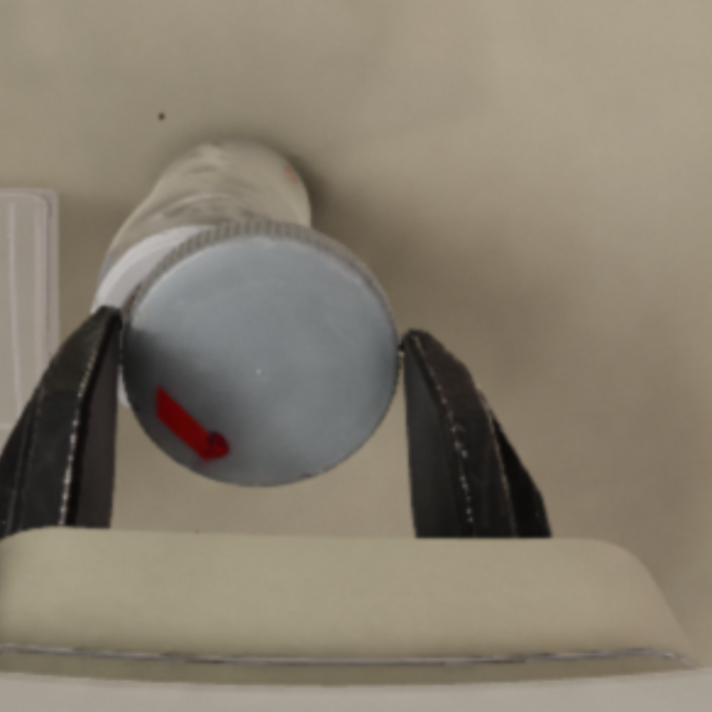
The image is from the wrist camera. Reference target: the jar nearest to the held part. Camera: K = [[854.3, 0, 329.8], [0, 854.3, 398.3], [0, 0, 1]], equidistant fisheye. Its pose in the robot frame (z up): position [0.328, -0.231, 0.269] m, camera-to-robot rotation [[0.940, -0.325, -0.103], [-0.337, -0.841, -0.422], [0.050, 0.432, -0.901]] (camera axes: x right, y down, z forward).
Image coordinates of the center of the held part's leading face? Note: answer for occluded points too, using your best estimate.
(260, 350)
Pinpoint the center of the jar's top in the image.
(198, 341)
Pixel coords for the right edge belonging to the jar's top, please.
(305, 358)
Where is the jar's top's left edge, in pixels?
(92, 324)
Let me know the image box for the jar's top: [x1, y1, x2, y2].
[93, 236, 305, 437]
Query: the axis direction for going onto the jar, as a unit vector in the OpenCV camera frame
[-0.05, -0.43, 0.90]
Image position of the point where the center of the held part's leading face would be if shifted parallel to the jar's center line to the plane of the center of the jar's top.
(262, 325)
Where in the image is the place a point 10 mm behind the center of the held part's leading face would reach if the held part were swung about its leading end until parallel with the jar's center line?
(259, 372)
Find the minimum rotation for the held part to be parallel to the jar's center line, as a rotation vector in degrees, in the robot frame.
[-1, -1, 0]
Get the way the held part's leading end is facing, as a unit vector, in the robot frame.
[-0.01, 0.02, -1.00]
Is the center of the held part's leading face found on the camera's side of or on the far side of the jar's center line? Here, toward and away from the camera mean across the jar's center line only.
Camera's side
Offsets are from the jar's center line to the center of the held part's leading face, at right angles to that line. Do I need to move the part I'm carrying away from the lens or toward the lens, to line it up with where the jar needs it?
I need to move it away from the lens.
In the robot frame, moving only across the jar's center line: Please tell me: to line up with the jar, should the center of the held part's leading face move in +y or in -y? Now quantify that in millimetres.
+y, 1.5 mm
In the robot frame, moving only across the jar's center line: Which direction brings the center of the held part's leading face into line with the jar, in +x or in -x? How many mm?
-x, 13.3 mm
